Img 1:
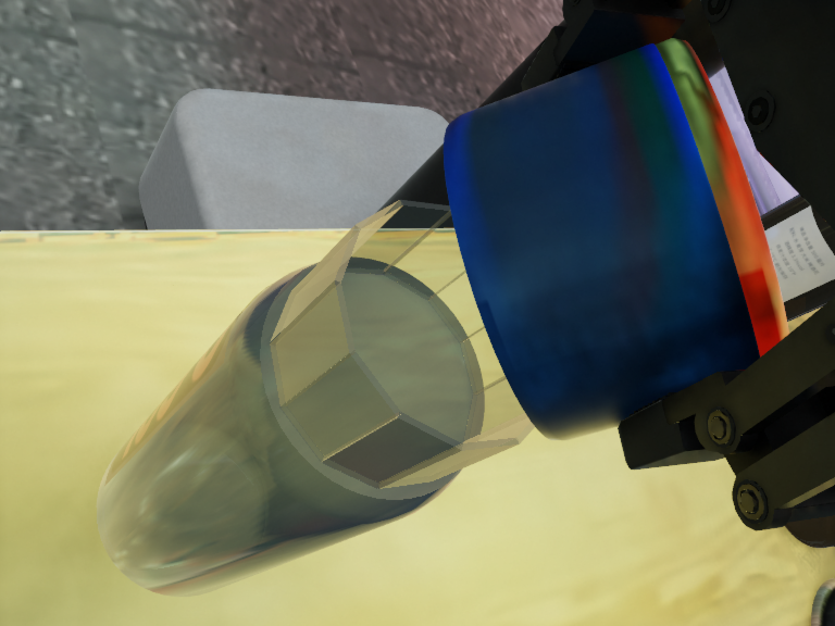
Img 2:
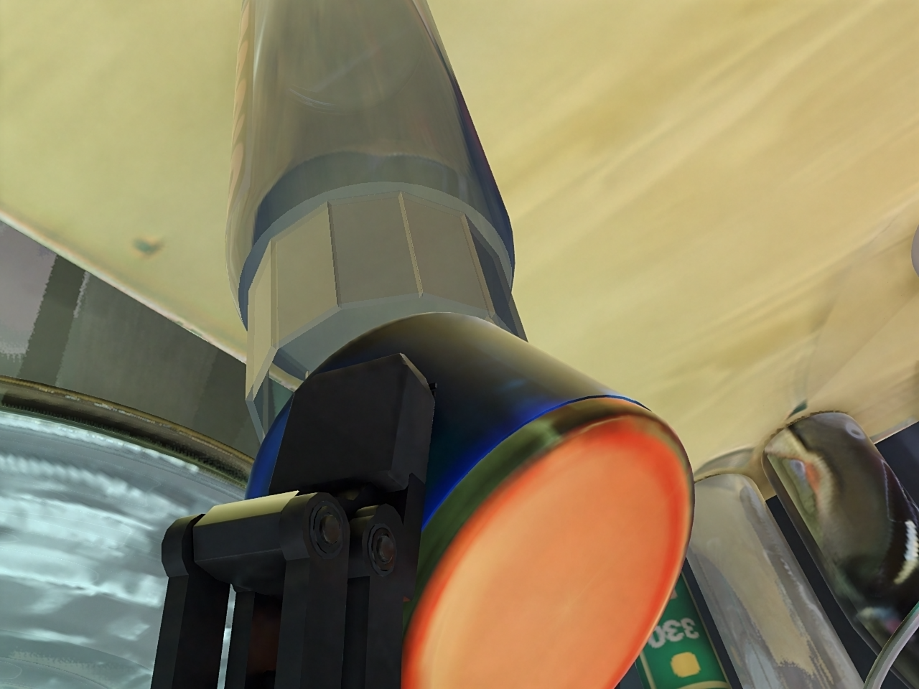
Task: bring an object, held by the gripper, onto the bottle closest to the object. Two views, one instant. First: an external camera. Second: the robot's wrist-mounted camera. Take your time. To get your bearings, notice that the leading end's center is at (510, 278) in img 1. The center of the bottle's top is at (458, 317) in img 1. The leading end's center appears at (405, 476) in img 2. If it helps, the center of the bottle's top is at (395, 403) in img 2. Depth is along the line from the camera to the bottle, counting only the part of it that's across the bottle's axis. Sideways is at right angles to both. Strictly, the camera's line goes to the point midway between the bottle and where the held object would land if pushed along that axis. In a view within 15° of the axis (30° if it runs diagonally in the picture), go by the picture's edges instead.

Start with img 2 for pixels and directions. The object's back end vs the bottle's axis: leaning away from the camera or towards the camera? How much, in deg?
Towards, 15°
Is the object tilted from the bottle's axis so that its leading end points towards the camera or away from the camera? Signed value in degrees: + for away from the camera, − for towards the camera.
15
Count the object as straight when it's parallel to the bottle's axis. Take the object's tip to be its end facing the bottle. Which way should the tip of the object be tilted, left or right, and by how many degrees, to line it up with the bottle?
Right, 30 degrees
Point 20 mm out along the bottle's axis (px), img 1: (519, 275)
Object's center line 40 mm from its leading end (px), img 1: (729, 207)
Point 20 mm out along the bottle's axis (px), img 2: (408, 486)
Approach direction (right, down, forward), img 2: [-0.17, -0.69, 0.71]
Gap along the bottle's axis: 17.9 mm
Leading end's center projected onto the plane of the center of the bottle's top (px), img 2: (394, 403)
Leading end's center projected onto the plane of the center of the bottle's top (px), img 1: (456, 316)
